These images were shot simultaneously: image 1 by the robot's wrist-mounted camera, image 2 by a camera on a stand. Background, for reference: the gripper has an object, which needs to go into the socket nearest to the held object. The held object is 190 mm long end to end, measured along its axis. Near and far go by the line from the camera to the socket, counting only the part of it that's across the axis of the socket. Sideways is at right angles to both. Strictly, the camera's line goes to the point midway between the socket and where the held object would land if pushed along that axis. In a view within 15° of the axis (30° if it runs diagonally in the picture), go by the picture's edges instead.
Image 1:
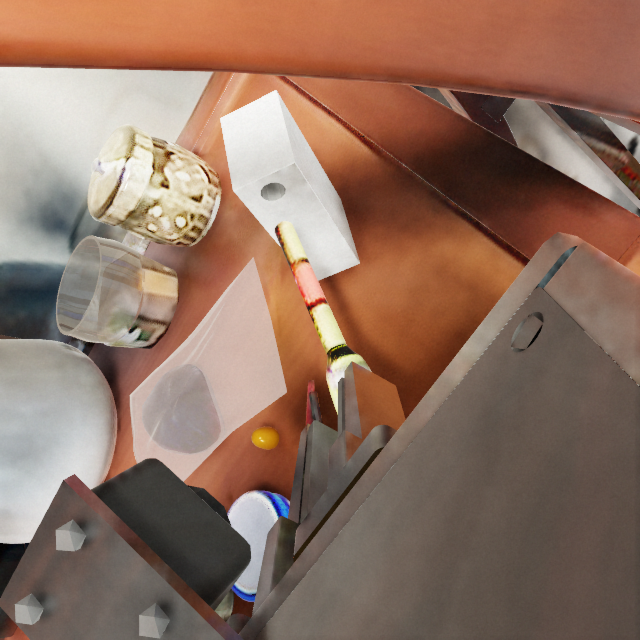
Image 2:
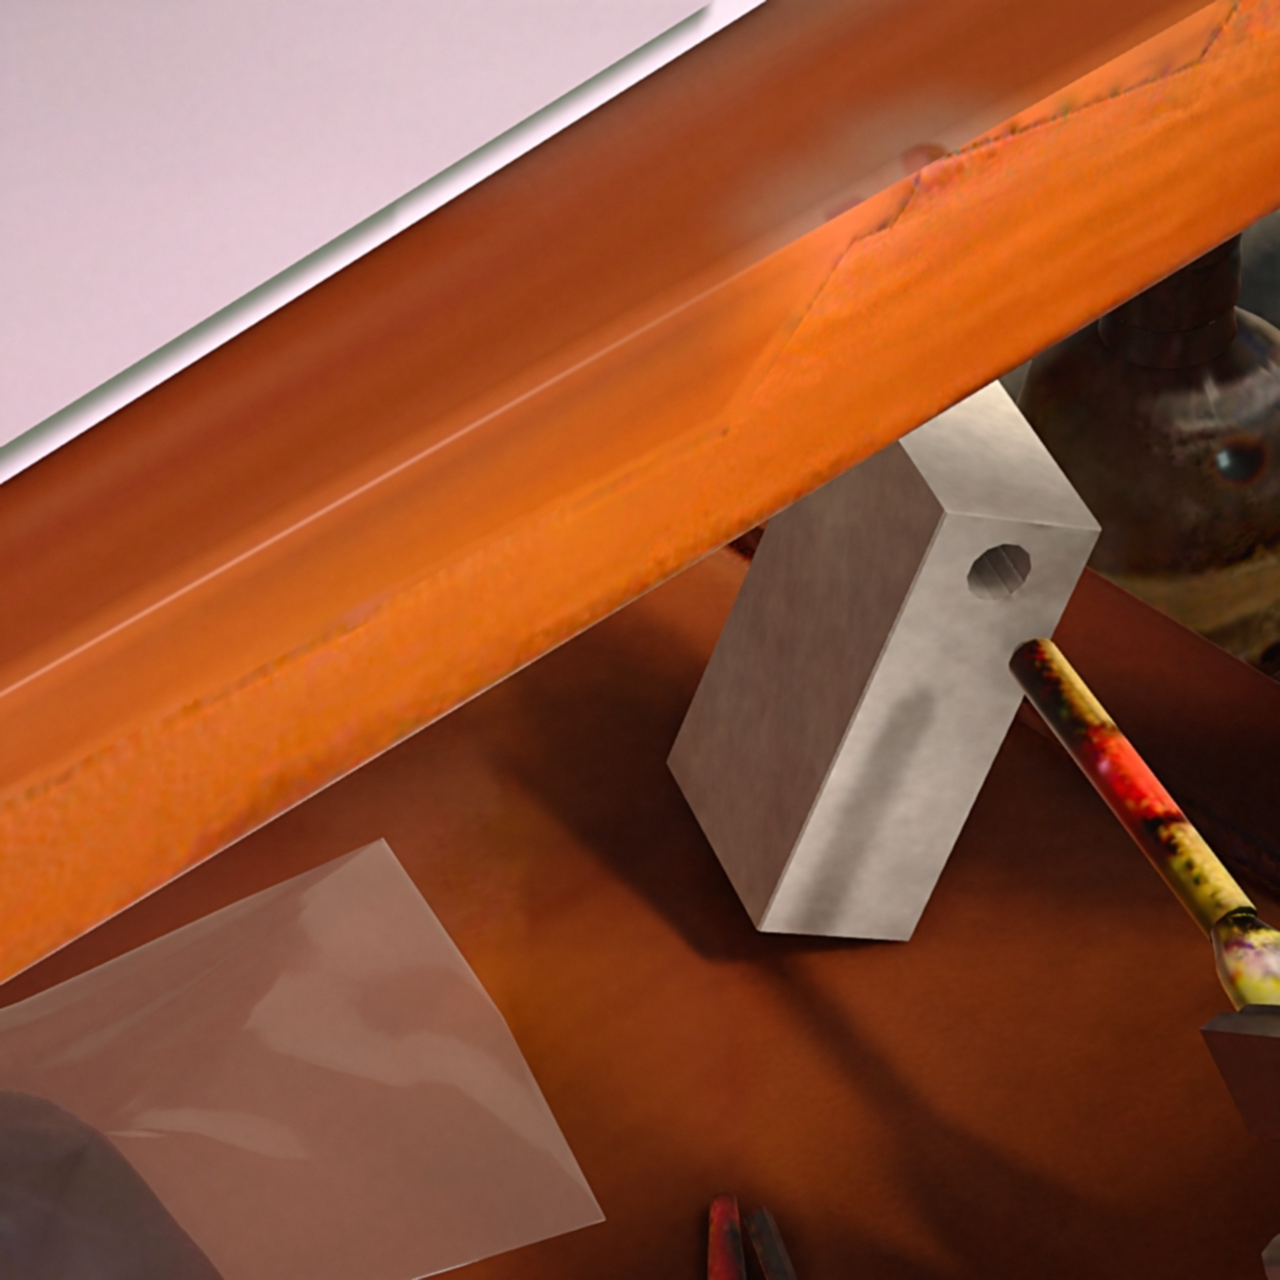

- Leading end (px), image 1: [282, 225]
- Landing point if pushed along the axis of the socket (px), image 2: [987, 592]
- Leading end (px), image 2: [1026, 651]
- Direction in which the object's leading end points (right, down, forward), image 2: [-0.43, -0.64, 0.64]
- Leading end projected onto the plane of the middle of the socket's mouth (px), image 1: [276, 197]
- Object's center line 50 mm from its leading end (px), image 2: [1214, 900]
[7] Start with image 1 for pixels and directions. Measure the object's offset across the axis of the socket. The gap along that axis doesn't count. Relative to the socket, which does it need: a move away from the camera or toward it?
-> toward
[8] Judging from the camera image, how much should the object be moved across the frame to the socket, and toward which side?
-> 1 mm toward the left
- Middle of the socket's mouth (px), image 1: [273, 191]
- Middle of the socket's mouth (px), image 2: [999, 572]
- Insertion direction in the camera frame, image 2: [-0.33, -0.59, 0.74]
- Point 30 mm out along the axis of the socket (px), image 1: [287, 255]
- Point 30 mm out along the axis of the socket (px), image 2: [1086, 703]
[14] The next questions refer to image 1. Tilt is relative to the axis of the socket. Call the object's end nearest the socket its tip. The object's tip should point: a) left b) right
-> b
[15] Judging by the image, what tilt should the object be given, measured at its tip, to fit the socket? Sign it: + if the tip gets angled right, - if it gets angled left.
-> 8°
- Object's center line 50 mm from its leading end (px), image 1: [331, 338]
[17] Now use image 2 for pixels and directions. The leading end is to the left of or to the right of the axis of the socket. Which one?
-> Left
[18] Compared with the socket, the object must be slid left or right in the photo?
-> Right
